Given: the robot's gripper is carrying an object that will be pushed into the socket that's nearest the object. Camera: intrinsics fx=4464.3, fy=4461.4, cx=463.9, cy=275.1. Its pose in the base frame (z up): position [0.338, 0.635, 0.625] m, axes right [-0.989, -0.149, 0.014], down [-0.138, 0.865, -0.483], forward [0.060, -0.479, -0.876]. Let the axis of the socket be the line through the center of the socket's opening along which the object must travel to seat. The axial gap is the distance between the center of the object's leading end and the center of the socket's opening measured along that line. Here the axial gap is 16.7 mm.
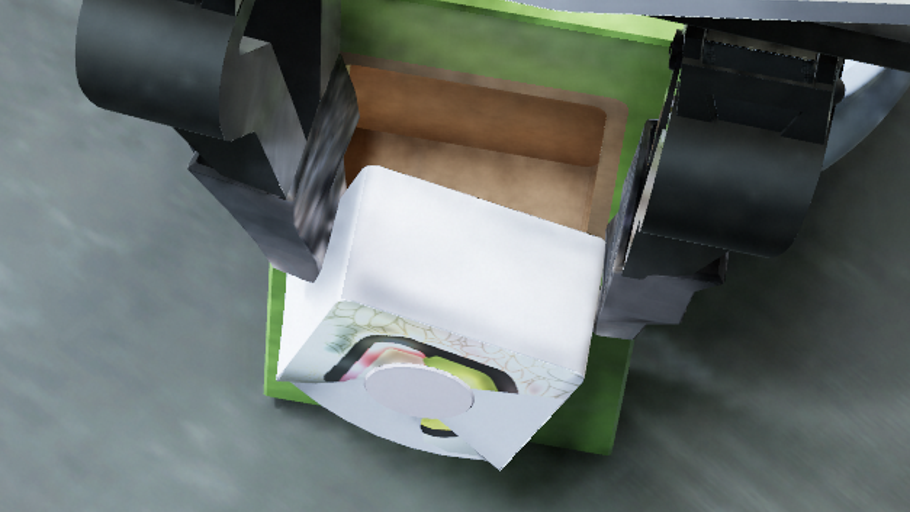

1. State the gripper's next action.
Turn the object 16.3 deg anticlockwise, as seen from its tail end. Then slide it straight in.

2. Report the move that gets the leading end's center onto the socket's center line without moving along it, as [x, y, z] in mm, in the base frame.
[-0.2, 0.0, 0.2]

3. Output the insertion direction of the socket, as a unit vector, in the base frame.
[-0.01, -1.00, 0.00]

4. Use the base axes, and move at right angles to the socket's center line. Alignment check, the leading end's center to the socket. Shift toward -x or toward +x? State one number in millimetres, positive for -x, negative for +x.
0

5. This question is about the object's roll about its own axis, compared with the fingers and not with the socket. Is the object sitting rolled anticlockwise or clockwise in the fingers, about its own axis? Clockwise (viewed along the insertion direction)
clockwise

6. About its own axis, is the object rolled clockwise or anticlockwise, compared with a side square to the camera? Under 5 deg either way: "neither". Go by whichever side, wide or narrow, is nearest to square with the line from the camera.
clockwise
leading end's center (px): (444, 255)
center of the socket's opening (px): (465, 156)
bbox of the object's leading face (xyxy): [284, 159, 612, 346]
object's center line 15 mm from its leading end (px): (427, 346)
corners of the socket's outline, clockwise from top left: (339, 62), (608, 108), (584, 245), (330, 201)
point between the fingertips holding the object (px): (468, 266)
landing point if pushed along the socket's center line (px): (463, 156)
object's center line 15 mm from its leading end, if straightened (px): (427, 346)
